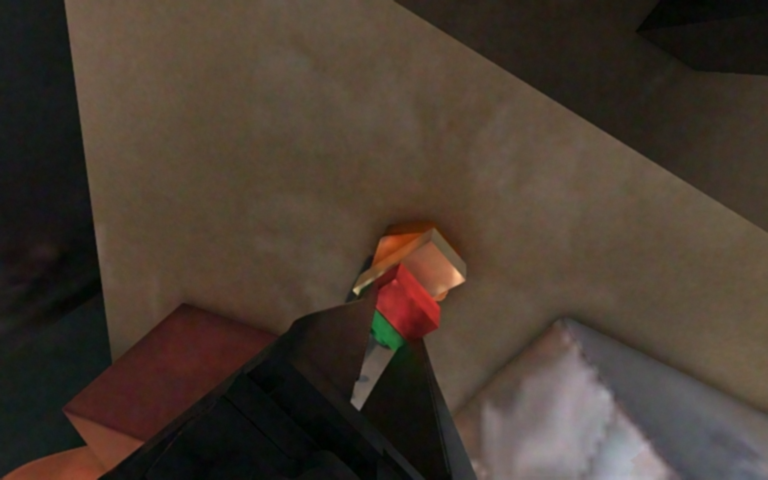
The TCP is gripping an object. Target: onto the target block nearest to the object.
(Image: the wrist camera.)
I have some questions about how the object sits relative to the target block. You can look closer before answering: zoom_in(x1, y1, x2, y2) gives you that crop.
zoom_in(340, 160, 530, 350)
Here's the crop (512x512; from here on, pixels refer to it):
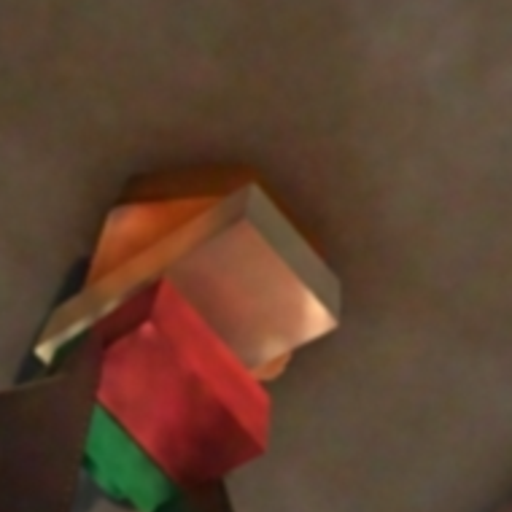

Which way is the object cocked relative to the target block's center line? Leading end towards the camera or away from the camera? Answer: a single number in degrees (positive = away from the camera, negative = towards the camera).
6

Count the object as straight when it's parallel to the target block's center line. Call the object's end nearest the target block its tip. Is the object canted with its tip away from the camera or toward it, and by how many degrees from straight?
Tip away from the camera, 6°

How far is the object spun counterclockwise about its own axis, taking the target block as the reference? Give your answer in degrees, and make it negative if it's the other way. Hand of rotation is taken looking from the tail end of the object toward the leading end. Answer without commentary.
0

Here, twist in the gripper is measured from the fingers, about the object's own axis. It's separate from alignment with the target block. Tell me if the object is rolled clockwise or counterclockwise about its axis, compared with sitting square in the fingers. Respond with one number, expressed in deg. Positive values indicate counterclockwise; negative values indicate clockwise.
0
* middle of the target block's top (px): (175, 339)
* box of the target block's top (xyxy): [29, 215, 342, 439]
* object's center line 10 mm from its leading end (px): (152, 403)
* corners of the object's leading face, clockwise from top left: (54, 347), (164, 273), (272, 396), (159, 459)
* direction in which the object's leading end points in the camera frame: [0.21, -0.41, 0.89]
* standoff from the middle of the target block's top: 10.3 mm
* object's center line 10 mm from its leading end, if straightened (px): (151, 408)
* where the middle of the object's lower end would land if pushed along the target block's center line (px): (171, 337)
